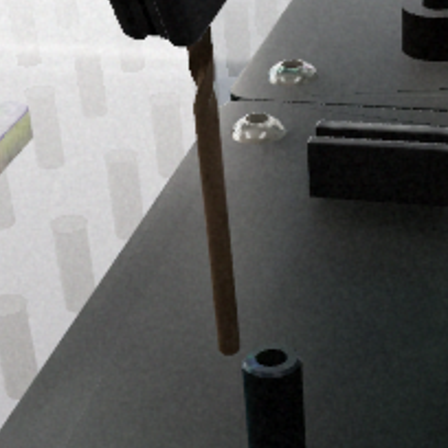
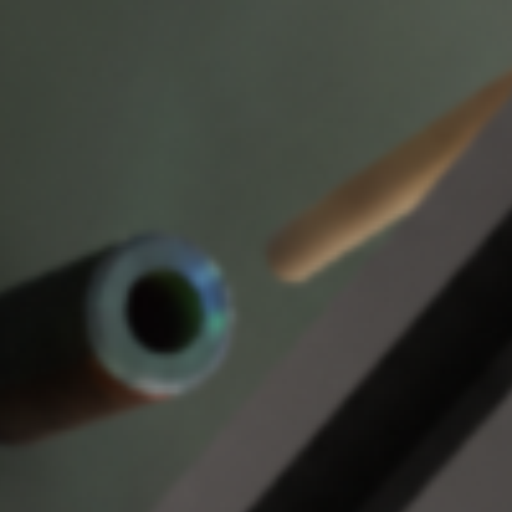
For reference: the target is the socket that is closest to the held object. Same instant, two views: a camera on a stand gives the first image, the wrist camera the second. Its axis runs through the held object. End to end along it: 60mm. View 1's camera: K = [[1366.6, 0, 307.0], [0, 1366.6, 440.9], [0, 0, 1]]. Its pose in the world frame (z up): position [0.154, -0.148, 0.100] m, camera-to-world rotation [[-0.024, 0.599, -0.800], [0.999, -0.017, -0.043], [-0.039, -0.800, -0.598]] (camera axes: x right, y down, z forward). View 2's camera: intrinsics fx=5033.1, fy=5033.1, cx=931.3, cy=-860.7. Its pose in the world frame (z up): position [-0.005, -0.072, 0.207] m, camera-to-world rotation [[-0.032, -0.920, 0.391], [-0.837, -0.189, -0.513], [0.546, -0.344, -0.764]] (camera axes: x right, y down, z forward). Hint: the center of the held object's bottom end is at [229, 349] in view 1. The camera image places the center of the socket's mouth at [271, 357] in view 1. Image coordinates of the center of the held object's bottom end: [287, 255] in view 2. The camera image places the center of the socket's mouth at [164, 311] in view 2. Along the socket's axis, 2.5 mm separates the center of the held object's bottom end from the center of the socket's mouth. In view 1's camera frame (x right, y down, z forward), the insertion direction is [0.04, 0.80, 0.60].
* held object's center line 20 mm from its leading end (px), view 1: [213, 187]
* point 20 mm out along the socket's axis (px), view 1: [260, 187]
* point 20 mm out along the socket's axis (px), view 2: [396, 222]
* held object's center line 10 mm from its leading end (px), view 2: [401, 179]
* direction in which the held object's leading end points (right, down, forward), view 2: [-0.53, 0.45, 0.71]
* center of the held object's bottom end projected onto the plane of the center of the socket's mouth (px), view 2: [259, 266]
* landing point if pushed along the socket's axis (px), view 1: [231, 369]
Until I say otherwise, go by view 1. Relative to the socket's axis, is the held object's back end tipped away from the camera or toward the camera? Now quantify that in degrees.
7 degrees toward
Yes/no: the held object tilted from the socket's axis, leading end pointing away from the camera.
yes
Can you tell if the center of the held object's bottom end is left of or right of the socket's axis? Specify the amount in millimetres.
4.3 mm left
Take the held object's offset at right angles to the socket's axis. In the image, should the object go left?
No
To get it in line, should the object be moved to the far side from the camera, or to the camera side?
To the far side from the camera, 1.7 mm.
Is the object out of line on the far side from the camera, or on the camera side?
On the camera side, 1.7 mm.
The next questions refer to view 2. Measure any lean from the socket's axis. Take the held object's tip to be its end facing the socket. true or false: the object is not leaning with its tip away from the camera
true
